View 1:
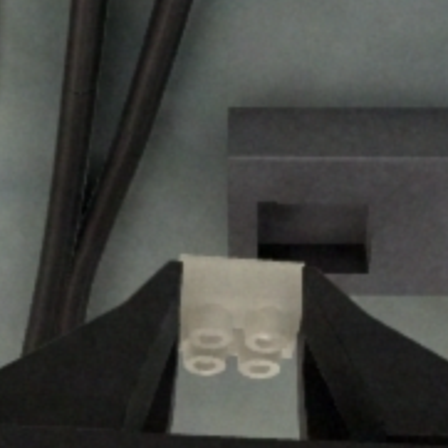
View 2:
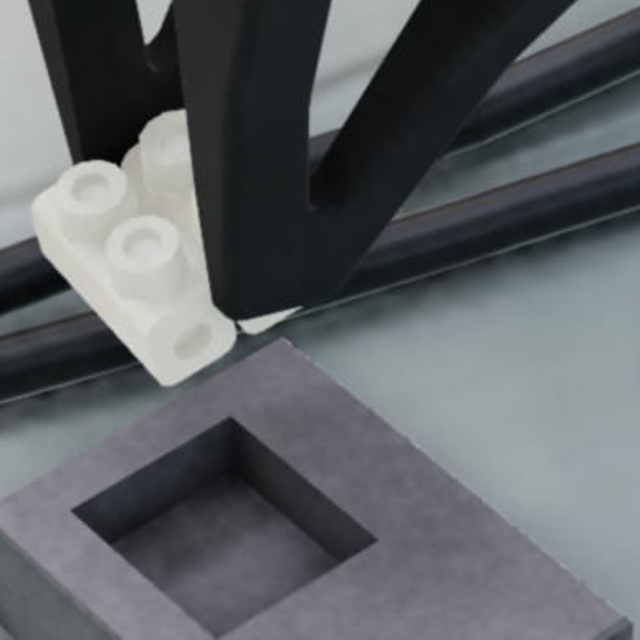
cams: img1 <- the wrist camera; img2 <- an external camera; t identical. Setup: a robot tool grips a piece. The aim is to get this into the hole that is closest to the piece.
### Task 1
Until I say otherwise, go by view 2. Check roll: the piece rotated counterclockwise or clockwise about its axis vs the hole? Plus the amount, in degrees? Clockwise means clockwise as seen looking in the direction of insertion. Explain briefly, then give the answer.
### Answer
Across its leading end, its midline runs from (104, 327) to (262, 231)
Matched to the hole, that would run from (110, 333) to (256, 225)
So it's rolled about 7° clockwise
=> clockwise, 7°
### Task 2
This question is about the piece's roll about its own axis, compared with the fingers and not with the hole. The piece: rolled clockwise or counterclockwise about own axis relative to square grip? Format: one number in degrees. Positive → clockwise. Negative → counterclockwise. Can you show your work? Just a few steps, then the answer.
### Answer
Across its leading end, its midline runs from (104, 327) to (262, 231)
Square in the fingers, that would run from (107, 331) to (259, 228)
So it's rolled about 4° clockwise
=> 4
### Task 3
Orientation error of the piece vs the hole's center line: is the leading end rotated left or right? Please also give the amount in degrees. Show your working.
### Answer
Leading end at (183, 279)
10 mm back along its center line: (166, 218)
If it were straight, that would be at (180, 210)
The difference has a component of 13.9 px left
At about 9.46 px/mm, that's 13.9 / 9.46 = 1.5 mm
Its rear end leans asin(1.5 / 10) = 9° that way, so its leading end points right
=> right, 9°
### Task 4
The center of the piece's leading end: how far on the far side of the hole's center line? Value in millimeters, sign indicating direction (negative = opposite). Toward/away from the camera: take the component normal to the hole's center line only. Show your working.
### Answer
View 2: leading end at (183, 279), hole at (223, 525)
View 1: leading end at (236, 282), hole at (314, 239)
Let g be the gap along the axis, d the offset away from view 2's camera, and s the offset to the right in view 2
s ≈ -3.0 mm
In view 2 it looks 26.5 mm out along the axis: 0.7 g + 0.71 d = 26.5
In view 1 it looks 7.3 mm out along the axis: 0.75 g - 0.44 d - 0.49 s = 7.3
Solving: g = 18.8 mm, d = 18.8 mm
=> 18.8
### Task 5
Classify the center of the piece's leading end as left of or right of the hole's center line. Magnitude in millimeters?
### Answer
left, 3.0 mm
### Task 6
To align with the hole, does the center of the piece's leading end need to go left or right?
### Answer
right
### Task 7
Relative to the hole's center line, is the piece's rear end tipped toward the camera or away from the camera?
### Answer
toward
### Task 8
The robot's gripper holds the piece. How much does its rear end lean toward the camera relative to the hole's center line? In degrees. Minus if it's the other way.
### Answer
6
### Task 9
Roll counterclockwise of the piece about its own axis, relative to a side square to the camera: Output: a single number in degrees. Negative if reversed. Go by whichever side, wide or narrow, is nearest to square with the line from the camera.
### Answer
21
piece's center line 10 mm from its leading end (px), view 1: (235, 331)
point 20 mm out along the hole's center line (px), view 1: (320, 316)
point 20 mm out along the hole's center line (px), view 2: (217, 390)
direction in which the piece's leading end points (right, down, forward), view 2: [0.19, 0.66, 0.72]
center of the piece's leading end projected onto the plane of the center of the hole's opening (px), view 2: (190, 405)
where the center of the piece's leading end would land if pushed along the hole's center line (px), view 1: (238, 210)
